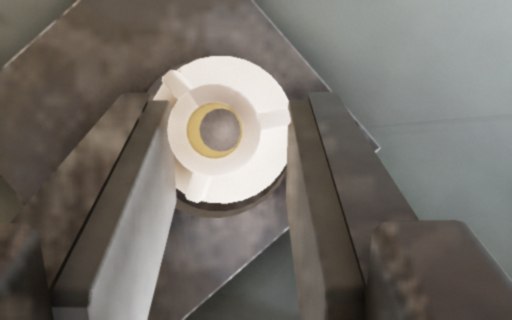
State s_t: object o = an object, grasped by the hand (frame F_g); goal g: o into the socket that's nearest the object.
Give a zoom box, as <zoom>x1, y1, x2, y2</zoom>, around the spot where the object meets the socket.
<zoom>70, 0, 360, 290</zoom>
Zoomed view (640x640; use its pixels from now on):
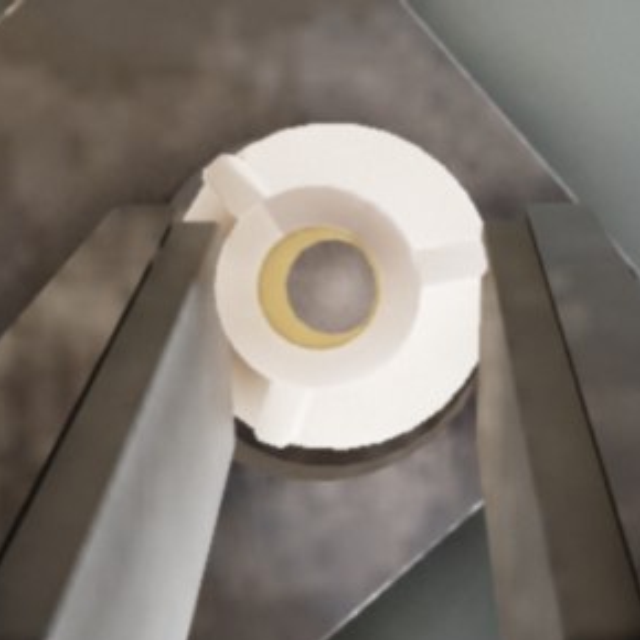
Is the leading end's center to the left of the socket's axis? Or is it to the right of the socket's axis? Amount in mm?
2 mm right
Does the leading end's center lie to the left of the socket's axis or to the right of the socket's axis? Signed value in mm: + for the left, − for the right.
-2
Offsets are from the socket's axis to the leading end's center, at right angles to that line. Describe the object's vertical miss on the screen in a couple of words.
Too far up
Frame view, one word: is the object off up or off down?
up
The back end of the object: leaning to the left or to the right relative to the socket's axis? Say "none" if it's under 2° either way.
none
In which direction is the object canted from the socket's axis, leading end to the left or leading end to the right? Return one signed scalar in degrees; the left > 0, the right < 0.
+1
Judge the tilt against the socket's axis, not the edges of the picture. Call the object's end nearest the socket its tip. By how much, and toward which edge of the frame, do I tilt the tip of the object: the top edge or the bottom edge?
2° toward the bottom edge
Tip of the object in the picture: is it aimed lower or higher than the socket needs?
higher
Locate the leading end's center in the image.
[334, 286]
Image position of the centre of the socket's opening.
[317, 303]
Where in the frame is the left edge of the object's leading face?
[174, 287]
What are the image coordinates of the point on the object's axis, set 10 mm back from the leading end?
[326, 287]
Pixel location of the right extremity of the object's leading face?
[493, 286]
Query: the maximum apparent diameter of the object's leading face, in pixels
319
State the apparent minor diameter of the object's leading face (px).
315
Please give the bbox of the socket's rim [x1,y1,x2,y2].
[141, 125, 494, 480]
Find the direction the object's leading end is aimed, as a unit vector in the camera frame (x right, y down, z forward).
[0.00, -0.06, 1.00]
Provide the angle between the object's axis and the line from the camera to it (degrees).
3
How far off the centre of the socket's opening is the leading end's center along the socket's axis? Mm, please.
Can't tell exactly from nearly end-on: about 0 to 6 mm. A side view would settle it.
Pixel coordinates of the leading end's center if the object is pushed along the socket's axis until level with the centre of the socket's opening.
[337, 288]
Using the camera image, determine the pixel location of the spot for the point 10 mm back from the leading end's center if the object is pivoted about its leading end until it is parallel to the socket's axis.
[324, 281]
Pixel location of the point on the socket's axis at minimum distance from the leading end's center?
[313, 302]
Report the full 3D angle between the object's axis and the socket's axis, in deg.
3
